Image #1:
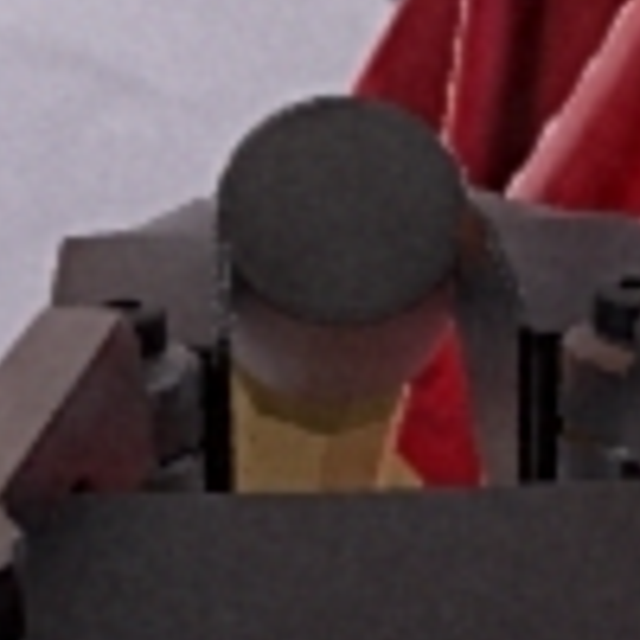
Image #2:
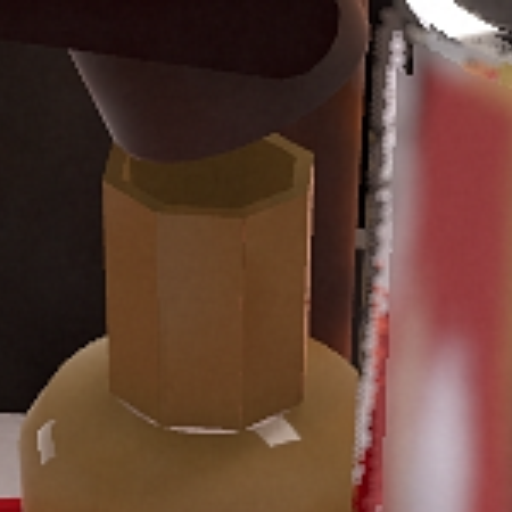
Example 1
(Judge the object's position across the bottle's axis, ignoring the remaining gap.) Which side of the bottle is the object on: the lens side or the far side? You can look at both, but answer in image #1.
the far side

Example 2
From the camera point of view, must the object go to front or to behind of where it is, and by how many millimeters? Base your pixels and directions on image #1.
To front, 2.8 mm

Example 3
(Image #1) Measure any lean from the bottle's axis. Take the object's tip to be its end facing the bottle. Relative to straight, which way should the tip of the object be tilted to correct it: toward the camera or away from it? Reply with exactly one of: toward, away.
toward

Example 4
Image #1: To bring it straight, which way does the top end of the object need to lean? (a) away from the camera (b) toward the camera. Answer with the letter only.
a

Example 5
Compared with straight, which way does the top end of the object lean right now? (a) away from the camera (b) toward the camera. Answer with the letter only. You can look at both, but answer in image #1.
b

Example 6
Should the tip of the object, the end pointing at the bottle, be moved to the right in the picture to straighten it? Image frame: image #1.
No
